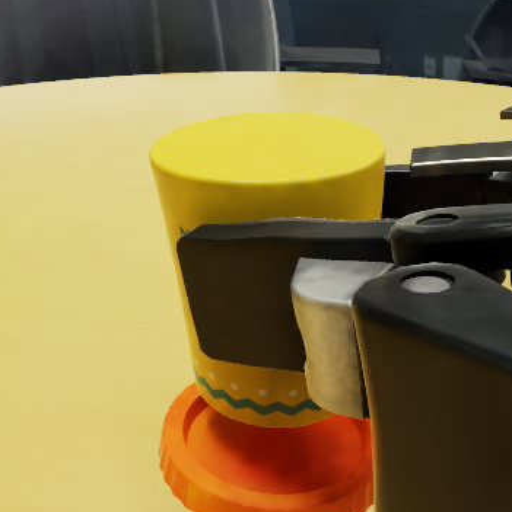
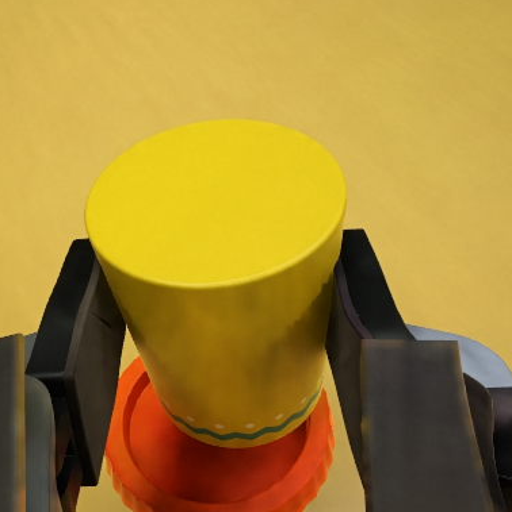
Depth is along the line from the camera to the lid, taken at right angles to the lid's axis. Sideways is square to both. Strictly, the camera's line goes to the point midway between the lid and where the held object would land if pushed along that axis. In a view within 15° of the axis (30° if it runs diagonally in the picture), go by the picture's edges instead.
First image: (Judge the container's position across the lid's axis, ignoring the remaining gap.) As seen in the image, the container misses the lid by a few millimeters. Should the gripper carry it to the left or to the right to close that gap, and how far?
To the right, 0.6 mm

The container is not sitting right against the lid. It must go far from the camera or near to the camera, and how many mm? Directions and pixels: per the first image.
Near to the camera, by 7.0 mm.

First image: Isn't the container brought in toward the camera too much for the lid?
No

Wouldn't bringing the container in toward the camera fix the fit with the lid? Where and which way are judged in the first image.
Yes
